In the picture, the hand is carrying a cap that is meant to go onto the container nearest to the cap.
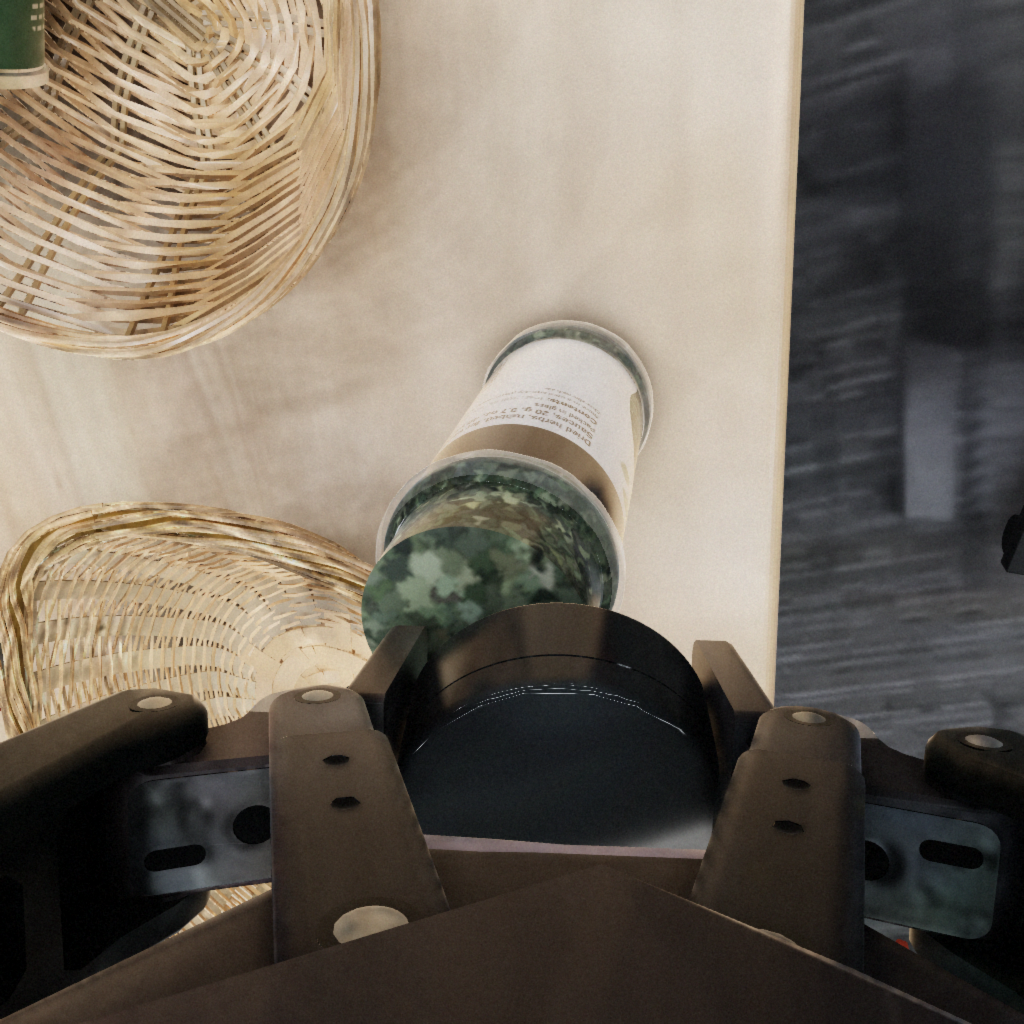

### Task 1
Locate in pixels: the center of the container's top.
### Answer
x=473, y=631
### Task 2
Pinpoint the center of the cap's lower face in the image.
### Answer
x=557, y=727
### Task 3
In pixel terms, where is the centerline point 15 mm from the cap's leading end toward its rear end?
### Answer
x=557, y=794
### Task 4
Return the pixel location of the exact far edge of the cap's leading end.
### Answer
x=521, y=831
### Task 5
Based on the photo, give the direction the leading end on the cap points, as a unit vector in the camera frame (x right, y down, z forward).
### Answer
[0.04, -0.46, 0.89]
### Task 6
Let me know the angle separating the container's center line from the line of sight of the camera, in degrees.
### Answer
37 degrees
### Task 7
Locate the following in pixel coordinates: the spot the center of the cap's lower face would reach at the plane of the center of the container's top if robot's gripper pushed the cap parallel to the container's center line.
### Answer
x=567, y=685
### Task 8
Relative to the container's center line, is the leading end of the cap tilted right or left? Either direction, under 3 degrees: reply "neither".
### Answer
left
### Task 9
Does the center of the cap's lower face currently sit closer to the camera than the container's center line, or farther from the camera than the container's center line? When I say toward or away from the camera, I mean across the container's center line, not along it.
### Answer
farther
